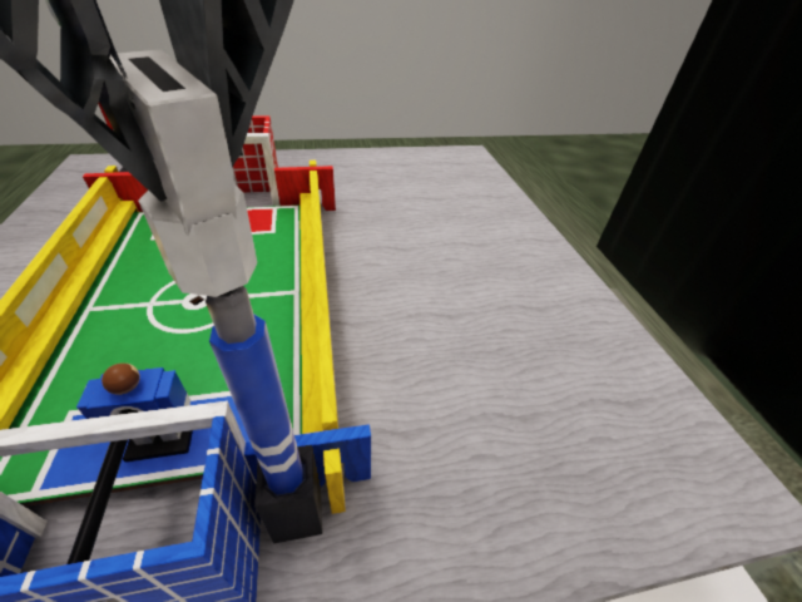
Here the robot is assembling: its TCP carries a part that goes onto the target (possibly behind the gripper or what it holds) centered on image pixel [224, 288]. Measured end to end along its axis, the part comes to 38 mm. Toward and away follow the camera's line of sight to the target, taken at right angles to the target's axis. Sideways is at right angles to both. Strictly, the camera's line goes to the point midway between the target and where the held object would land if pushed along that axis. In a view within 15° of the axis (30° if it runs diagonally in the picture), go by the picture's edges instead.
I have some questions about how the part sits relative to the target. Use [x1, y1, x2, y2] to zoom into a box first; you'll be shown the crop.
[60, 70, 320, 330]
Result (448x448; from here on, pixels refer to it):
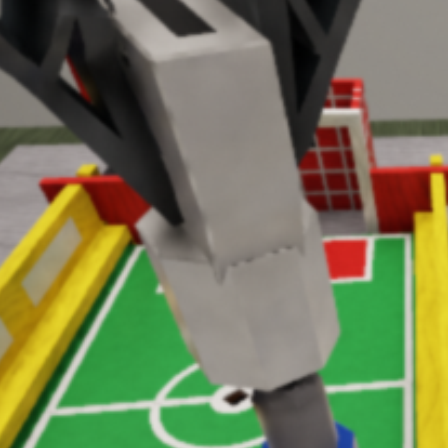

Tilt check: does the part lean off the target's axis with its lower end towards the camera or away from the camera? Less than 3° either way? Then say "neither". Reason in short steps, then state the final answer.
If it were straight, the part would be seen about 55° from end-on
It's seen about 49° from end-on
Its tail end leans 55 - 49 = 6° towards the camera, so its lower end points away from the camera
Final answer: Away

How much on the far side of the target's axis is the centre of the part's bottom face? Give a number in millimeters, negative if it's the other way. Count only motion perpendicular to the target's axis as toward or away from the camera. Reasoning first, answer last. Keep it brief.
Lower end at [267, 343], target at [283, 375]
Gap along the axis ≈ 2.4 mm
Pushed straight on, it lands at [272, 358]
Its miss has a component of 19.8 px away from the camera
Scale that way ≈ 4.96 px/mm
Offset = 19.8 / 4.96 = 4.0 mm
Final answer: +4.0

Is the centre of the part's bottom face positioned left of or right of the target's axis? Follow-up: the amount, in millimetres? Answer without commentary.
0.5 mm left

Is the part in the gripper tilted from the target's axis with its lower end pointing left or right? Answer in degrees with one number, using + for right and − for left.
-1

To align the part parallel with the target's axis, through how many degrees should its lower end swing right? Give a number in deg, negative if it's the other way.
+1
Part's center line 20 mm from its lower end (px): [223, 198]
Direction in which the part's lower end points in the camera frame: [-0.12, 0.68, 0.72]
